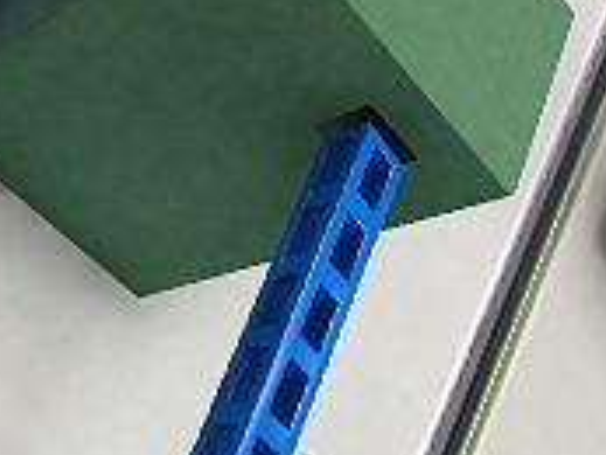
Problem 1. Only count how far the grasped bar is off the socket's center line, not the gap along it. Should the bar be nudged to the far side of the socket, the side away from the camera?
Yes

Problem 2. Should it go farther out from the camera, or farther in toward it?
Farther out from the camera, 2.7 mm.

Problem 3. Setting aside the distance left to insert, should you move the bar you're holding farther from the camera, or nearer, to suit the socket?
Farther
